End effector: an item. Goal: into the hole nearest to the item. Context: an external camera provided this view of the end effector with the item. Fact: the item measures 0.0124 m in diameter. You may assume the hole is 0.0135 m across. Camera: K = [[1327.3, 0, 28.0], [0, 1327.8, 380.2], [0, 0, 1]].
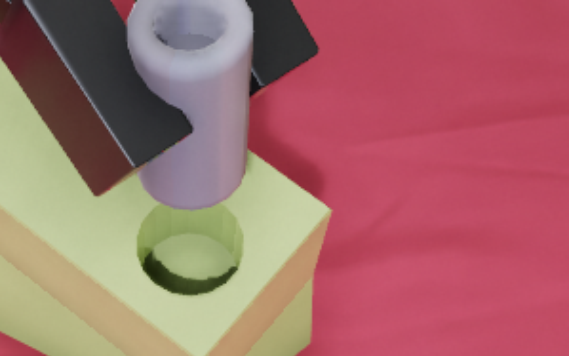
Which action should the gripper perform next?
Tilt the item's back end 11 degrees toward the camera, pivoting on its leading end. Move the item 3.0 mm toward the camera. Then guide it straight in.
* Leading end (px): (191, 168)
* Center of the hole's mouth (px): (190, 244)
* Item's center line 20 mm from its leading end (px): (189, 53)
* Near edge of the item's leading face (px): (189, 214)
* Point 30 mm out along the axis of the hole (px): (192, 141)
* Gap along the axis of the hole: 16.5 mm
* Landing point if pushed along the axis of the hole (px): (190, 222)
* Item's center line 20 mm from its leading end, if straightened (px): (193, 85)
